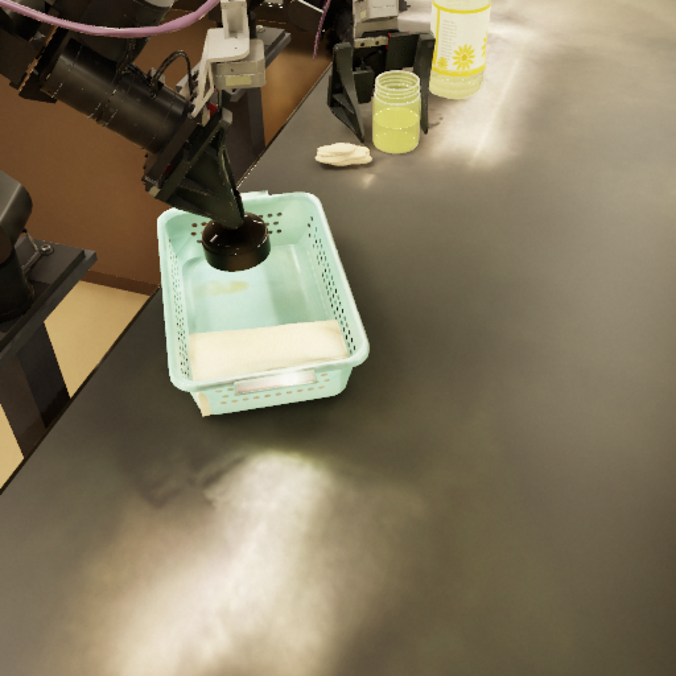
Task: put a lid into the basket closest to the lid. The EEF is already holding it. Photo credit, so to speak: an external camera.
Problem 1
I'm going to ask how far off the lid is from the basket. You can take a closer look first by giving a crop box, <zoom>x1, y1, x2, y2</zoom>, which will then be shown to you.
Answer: <zoom>70, 120, 490, 540</zoom>
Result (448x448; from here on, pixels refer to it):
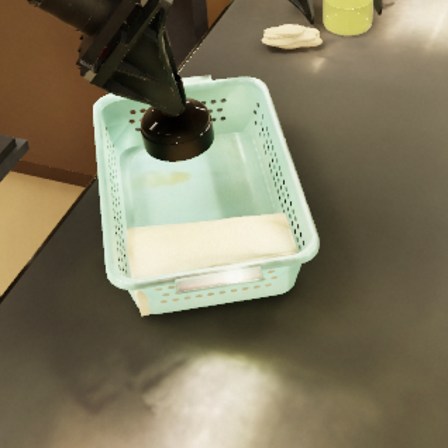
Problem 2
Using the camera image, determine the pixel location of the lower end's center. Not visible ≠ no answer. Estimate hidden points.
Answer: (179, 140)
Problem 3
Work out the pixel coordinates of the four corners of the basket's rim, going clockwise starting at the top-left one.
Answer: (96, 97), (259, 76), (317, 251), (113, 282)
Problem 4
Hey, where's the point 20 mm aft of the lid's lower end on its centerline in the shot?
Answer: (175, 122)
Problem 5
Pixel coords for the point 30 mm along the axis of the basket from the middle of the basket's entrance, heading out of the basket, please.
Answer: (193, 139)
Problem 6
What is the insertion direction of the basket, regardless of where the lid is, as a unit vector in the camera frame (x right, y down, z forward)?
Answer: [0.01, 0.73, 0.68]
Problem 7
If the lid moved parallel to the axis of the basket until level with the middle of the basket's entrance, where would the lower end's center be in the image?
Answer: (180, 150)
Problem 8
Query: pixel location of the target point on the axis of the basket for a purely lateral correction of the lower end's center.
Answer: (194, 155)
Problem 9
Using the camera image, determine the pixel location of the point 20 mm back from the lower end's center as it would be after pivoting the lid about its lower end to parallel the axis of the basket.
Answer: (177, 122)
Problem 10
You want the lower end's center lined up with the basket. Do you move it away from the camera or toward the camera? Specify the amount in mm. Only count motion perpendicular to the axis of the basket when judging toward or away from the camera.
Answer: toward, 25.9 mm
